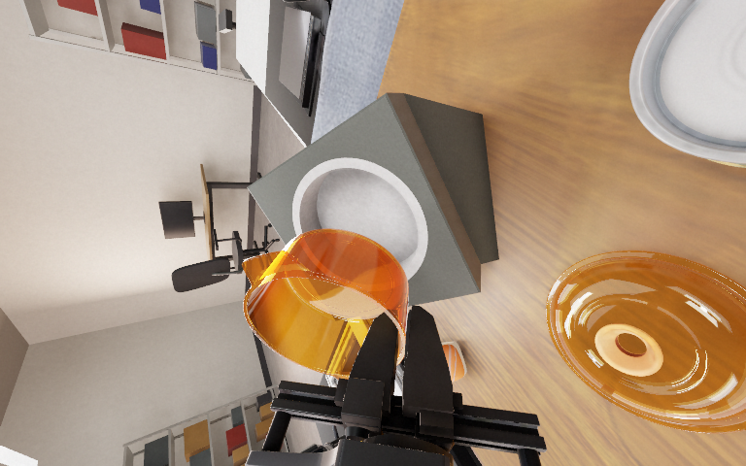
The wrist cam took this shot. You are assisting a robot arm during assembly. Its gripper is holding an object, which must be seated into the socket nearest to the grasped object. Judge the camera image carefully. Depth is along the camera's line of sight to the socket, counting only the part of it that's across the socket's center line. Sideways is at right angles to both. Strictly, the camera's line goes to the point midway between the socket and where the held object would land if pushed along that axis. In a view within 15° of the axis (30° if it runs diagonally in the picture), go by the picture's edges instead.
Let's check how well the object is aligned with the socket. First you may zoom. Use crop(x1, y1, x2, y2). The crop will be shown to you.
crop(180, 140, 470, 430)
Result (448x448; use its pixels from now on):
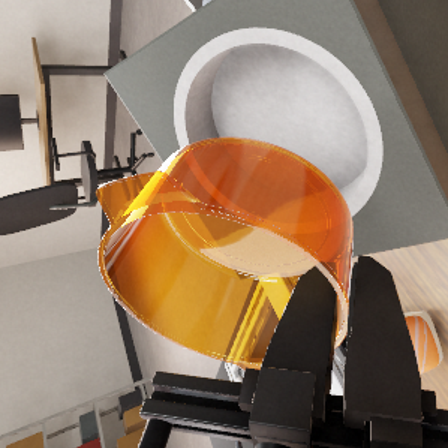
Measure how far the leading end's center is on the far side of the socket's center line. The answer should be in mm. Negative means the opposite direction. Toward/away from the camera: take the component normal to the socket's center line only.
+17.5
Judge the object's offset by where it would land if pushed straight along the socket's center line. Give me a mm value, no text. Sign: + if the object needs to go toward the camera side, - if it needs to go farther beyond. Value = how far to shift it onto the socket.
17.5
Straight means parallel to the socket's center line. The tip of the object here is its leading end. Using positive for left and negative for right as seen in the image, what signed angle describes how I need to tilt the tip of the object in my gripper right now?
-12°
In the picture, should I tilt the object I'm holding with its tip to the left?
No
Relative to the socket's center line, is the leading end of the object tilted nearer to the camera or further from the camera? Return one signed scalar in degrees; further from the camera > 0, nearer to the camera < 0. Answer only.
-2
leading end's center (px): (253, 215)
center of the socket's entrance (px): (269, 142)
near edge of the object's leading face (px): (306, 156)
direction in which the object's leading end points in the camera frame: [0.19, -0.58, 0.79]
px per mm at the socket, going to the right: 2.4
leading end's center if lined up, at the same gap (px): (246, 166)
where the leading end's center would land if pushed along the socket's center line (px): (274, 187)
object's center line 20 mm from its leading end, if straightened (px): (228, 247)
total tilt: 13°
